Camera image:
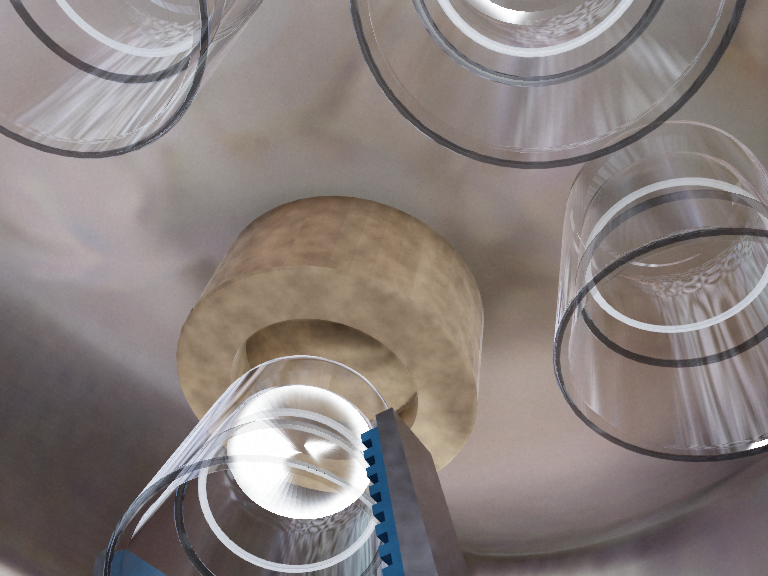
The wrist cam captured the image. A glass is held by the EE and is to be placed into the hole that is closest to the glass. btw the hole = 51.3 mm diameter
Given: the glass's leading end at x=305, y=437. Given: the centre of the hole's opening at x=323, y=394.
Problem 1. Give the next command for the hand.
Tilt the glass's back end 20° away from the camera, pivoting on its leading end. Shift the glass 0.8 mm right and 4.3 mm toward the camera. Then guide it straight in.
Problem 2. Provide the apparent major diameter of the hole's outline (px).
191 px
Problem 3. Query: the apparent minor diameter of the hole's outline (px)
135 px
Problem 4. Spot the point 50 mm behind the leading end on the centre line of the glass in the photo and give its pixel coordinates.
x=271, y=561
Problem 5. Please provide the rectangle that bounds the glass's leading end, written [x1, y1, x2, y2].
[216, 353, 396, 516]
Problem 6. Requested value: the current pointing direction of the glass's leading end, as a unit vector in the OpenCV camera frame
[0.03, -0.28, 0.96]
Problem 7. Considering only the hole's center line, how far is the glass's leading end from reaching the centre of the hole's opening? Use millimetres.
12.5 mm
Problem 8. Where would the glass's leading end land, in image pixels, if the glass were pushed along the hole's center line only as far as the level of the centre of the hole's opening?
x=316, y=403
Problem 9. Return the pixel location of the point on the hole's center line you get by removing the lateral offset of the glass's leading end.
x=312, y=428
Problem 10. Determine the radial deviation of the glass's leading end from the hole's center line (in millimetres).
4.3 mm
